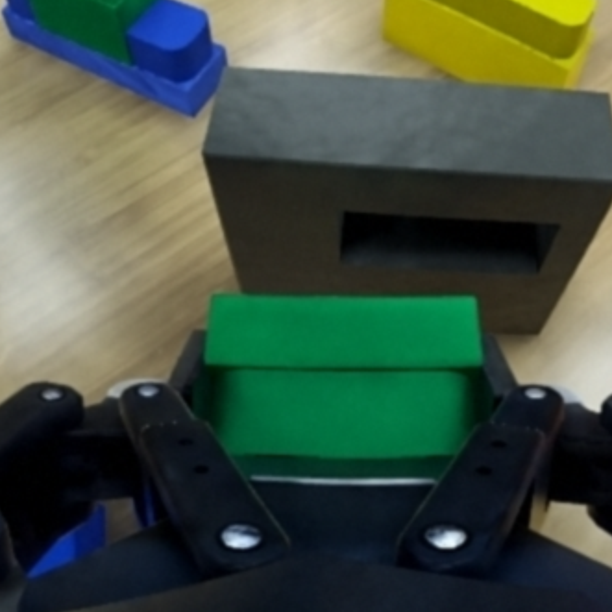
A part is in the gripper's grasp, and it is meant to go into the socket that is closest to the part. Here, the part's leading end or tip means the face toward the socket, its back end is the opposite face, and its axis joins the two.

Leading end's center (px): (343, 328)
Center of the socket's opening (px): (445, 246)
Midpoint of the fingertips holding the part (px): (343, 365)
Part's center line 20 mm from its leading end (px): (343, 400)
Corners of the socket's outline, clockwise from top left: (337, 210), (561, 224), (537, 275), (339, 264)
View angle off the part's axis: 61°
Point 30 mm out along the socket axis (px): (443, 338)
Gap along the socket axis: 36 mm
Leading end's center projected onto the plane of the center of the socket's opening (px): (354, 208)
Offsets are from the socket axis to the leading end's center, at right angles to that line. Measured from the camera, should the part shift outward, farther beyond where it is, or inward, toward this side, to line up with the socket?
Outward
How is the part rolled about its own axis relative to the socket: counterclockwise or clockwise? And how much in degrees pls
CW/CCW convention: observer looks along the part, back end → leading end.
0°
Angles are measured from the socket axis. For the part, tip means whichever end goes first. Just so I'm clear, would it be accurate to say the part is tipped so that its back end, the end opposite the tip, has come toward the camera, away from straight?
Yes
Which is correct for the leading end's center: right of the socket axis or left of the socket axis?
Left
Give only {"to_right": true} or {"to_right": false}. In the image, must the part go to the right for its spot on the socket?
{"to_right": true}
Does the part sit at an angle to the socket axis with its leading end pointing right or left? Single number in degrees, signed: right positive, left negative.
-4
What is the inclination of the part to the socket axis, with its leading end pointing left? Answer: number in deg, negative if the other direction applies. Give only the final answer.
4
